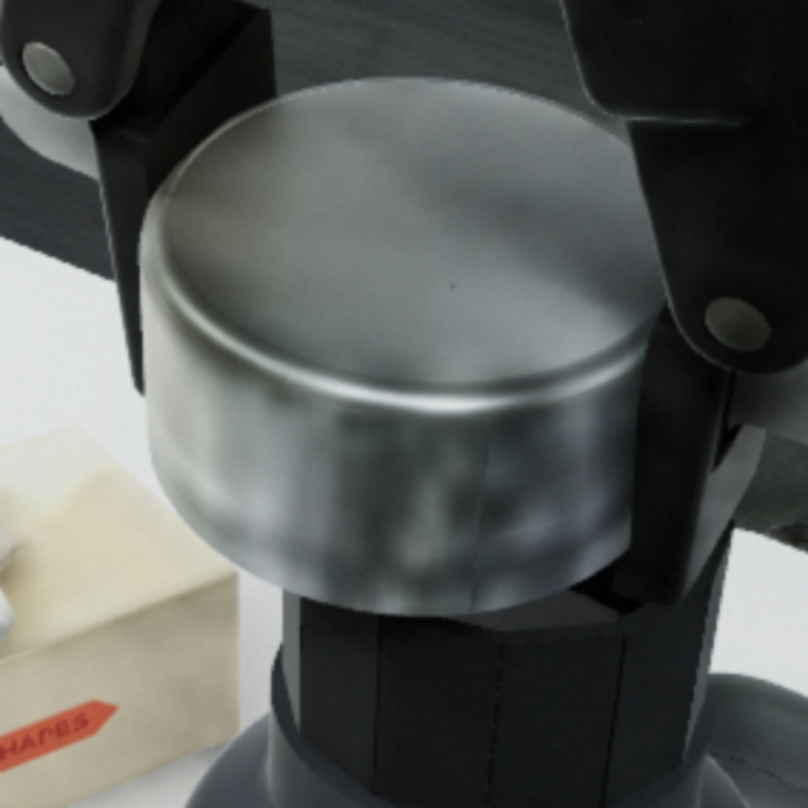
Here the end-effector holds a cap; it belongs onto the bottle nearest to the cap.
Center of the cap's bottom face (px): (410, 428)
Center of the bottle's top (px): (509, 506)
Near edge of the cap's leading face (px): (390, 617)
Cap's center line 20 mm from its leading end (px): (423, 257)
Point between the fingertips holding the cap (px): (439, 449)
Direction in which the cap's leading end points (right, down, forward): [-0.04, 0.70, 0.71]
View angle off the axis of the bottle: 56 deg
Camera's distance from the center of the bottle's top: 19.6 cm
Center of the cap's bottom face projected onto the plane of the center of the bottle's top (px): (406, 505)
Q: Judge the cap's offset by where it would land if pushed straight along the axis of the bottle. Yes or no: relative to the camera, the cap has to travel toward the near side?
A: No
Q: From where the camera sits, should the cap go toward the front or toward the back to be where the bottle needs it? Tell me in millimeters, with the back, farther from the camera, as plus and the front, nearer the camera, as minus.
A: +1.1 mm
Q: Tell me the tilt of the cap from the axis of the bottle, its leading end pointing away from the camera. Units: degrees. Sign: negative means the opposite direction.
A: +9
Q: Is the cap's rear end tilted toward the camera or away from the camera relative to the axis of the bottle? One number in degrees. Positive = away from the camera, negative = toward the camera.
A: -9
